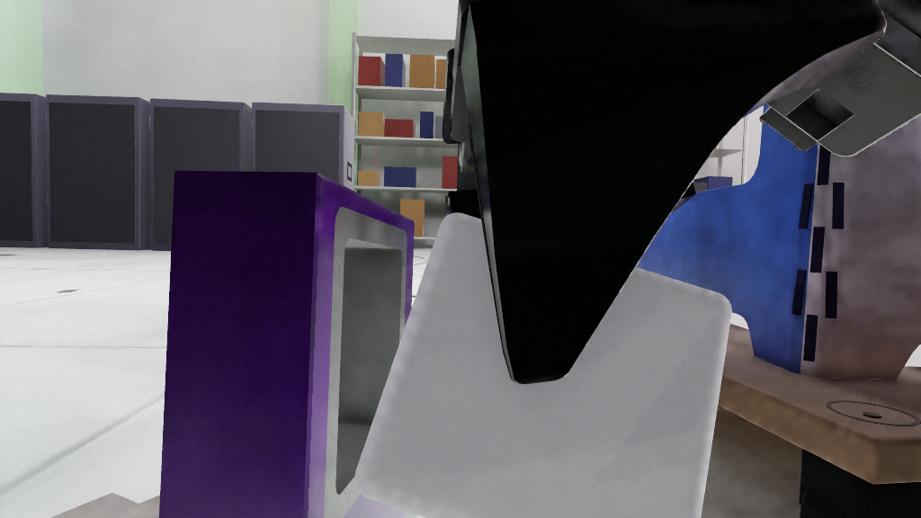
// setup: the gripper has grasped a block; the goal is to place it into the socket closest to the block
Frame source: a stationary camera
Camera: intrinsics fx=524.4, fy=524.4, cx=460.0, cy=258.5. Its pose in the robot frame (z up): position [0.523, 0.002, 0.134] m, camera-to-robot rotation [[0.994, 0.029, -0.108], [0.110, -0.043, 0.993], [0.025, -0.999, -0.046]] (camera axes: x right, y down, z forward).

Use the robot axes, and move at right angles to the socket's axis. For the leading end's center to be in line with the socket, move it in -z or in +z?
-z
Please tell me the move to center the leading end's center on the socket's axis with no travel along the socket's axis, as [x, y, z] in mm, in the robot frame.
[0.0, 23.5, -4.3]
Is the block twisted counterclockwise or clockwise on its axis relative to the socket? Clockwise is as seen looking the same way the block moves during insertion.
Clockwise
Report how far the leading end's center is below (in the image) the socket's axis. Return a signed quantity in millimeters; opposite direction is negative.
1
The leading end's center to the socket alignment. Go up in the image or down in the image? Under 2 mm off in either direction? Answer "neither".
neither
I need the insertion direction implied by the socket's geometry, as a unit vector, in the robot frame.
[-1.00, 0.00, 0.00]
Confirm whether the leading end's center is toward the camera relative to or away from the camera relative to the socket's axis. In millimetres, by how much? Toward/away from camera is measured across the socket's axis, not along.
Toward, 24 mm
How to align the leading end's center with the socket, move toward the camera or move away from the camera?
Away
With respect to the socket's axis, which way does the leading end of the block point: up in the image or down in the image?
Up
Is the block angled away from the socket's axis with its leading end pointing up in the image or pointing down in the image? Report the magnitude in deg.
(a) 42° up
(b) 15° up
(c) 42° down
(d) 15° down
b
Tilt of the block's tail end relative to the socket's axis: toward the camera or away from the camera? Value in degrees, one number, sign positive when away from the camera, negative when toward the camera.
7
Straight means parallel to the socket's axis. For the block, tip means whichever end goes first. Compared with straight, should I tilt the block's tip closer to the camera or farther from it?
Farther from the camera.
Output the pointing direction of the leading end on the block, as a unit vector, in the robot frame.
[-0.96, -0.06, 0.27]
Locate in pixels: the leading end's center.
(406, 354)
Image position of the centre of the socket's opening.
(375, 348)
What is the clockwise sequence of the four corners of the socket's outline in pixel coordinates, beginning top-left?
(344, 237), (402, 249), (396, 423), (335, 500)
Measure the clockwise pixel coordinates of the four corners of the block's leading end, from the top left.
(444, 208), (438, 278), (377, 462), (348, 488)
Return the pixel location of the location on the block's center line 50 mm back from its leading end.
(573, 407)
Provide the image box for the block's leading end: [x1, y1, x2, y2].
[348, 208, 444, 488]
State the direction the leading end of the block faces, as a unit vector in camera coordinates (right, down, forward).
[-0.95, -0.30, 0.03]
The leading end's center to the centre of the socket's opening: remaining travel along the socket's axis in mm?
15 mm
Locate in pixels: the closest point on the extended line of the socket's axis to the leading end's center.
(420, 351)
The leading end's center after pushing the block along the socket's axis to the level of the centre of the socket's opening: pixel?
(354, 351)
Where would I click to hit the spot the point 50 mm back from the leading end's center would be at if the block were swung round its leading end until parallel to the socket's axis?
(584, 363)
